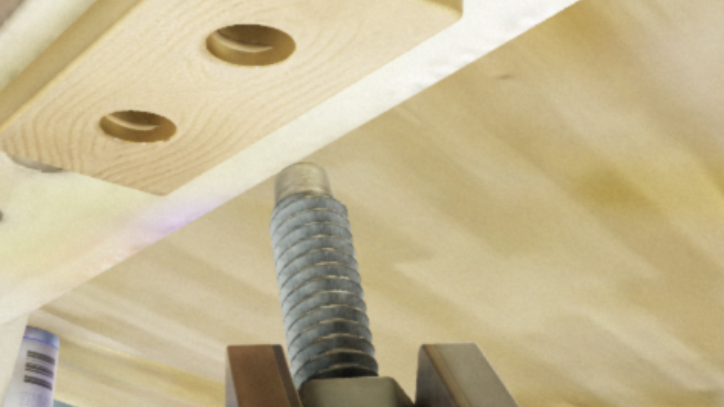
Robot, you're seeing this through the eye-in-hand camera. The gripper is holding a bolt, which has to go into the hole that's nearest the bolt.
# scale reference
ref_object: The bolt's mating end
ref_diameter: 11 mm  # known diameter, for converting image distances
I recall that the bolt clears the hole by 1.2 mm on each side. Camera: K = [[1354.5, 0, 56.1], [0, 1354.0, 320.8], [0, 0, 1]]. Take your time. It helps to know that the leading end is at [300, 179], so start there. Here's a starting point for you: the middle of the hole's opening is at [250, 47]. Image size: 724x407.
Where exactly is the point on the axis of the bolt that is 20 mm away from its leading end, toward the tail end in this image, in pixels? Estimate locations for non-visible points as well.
[319, 285]
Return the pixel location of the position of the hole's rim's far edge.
[249, 68]
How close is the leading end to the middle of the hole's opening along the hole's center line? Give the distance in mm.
20.8 mm
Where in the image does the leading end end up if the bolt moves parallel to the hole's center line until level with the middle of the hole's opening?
[308, 52]
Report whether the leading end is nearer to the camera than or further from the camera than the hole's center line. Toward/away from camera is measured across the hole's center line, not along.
further
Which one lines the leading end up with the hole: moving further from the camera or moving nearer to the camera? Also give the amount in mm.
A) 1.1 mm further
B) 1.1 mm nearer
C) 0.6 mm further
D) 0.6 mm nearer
B
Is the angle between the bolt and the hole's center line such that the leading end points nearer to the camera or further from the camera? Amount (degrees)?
20 degrees further
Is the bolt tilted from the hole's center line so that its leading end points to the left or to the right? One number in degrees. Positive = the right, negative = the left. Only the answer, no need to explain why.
-9
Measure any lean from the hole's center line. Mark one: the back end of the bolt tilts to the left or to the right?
right
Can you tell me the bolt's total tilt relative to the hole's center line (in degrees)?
22
